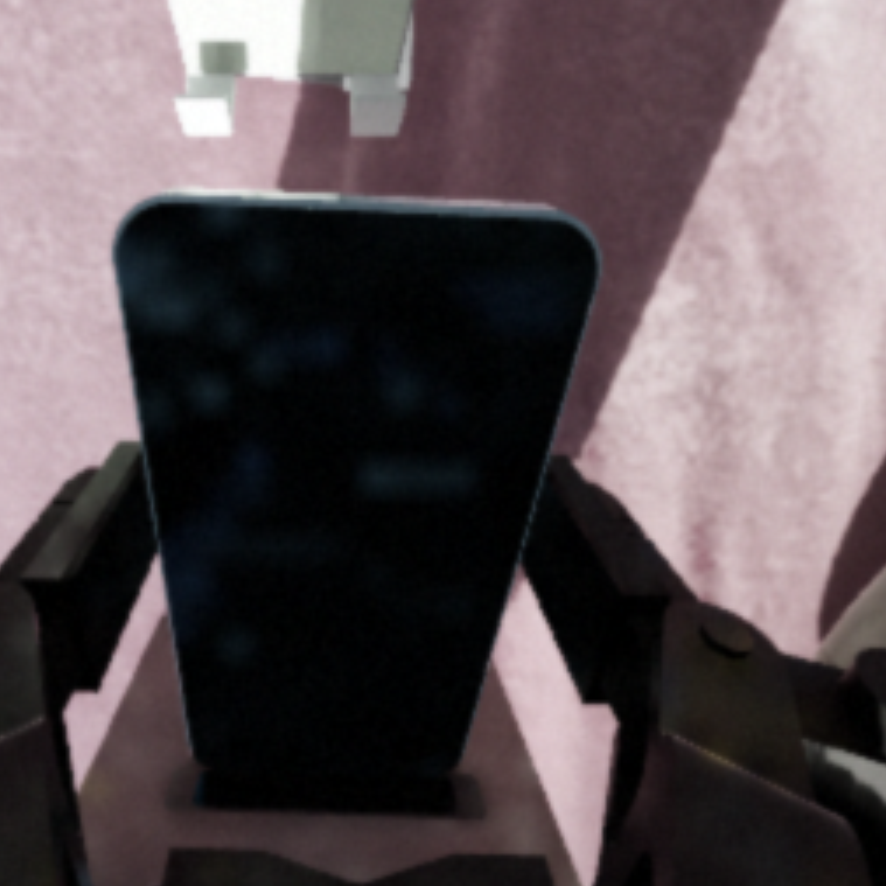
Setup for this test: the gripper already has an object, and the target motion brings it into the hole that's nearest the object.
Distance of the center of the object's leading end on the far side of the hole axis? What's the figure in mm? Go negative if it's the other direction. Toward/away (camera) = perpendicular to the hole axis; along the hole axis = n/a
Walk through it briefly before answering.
Leading end at [326, 760], hole at [325, 791]
Gap along the axis ≈ 13.9 mm
Pushed straight in, it lands at [324, 799]
Its miss has a component of 8.0 px towards the camera
Scale that way ≈ 3.61 px/mm
Offset = 8.0 / 3.61 = 2.2 mm
=> -2.2
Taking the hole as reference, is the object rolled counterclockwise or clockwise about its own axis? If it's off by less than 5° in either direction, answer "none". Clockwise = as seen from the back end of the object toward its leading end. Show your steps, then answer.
Across its leading end, its midline runs from [213, 757] to [438, 763]
Matched to the hole, that would run from [213, 757] to [438, 763]
So it's rolled about 0°
=> none
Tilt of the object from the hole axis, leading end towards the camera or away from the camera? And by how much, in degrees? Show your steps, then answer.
If it were straight, the object would be seen about 40° from end-on
It's seen about 26° from end-on
Its back end leans 40 - 26 = 14° towards the camera, so its leading end points away from the camera
=> 14° away
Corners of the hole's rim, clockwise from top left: [200, 770], [451, 777], [459, 815], [190, 807]
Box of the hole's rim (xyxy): [190, 770, 459, 815]
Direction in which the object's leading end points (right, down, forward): [-0.04, 0.89, 0.46]
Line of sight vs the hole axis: 38°
